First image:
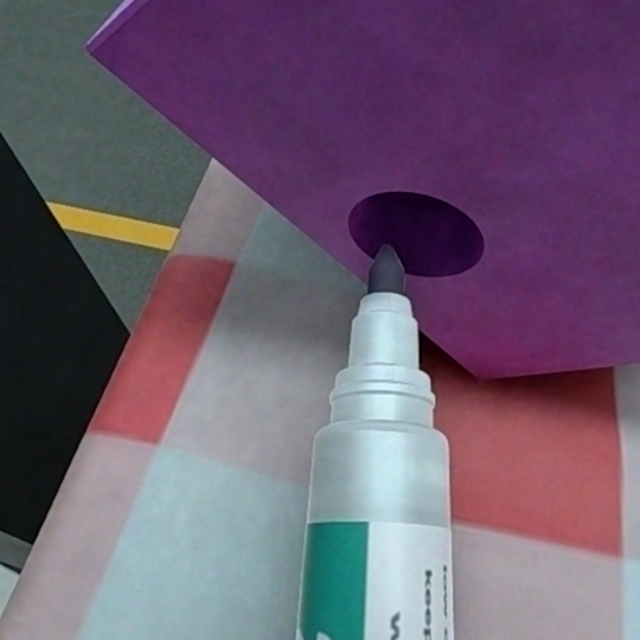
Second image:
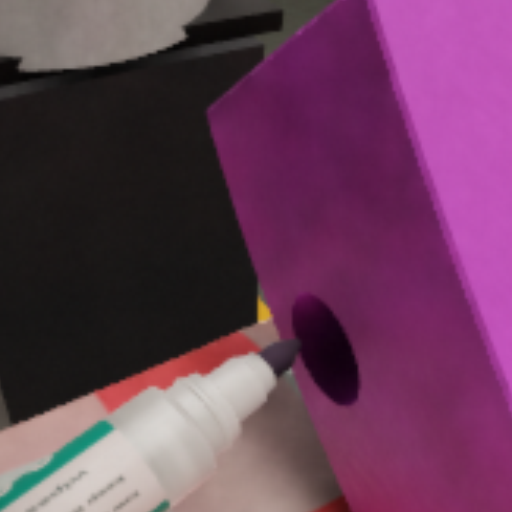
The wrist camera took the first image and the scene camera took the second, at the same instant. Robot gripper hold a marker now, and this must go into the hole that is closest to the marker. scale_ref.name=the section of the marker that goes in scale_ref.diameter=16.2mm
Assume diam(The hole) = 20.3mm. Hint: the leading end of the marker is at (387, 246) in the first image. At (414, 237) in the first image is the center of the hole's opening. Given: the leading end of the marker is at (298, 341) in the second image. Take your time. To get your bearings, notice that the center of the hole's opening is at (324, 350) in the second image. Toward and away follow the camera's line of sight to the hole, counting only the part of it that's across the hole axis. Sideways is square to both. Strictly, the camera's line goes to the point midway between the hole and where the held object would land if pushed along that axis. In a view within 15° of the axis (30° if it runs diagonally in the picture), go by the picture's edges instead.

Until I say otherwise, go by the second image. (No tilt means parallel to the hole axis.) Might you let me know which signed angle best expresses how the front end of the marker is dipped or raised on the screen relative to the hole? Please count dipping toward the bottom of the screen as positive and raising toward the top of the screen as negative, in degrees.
-13°

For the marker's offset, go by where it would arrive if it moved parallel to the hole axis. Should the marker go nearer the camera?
Yes

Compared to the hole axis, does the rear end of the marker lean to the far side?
No
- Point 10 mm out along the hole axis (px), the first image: (399, 295)
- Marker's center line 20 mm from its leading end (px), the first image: (382, 385)
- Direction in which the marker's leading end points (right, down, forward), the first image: [0.03, -0.86, 0.51]
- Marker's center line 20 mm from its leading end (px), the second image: (210, 408)
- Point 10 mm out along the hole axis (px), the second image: (273, 371)
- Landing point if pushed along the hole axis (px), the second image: (312, 336)
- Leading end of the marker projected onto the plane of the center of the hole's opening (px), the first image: (391, 231)
